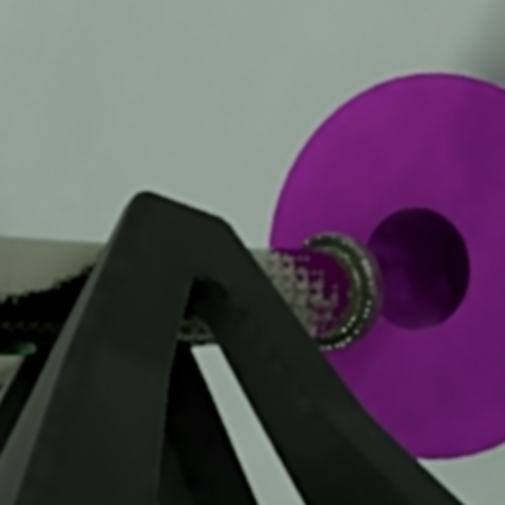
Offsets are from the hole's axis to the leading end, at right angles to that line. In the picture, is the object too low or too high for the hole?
It's too low in the picture.

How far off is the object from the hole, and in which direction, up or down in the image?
2.1 mm down

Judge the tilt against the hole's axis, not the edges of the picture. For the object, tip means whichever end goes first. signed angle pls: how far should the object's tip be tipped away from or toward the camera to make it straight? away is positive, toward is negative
+3°

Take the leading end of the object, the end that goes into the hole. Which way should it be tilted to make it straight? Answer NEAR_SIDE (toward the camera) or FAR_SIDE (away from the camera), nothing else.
FAR_SIDE

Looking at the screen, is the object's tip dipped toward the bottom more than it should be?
Yes

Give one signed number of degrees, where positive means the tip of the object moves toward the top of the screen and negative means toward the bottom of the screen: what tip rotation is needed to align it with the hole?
3

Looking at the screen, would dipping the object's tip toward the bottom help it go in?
No

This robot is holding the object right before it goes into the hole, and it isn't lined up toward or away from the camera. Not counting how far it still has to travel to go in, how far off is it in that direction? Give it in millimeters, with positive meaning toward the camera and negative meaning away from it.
-4.5 mm

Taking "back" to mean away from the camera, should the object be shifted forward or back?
forward
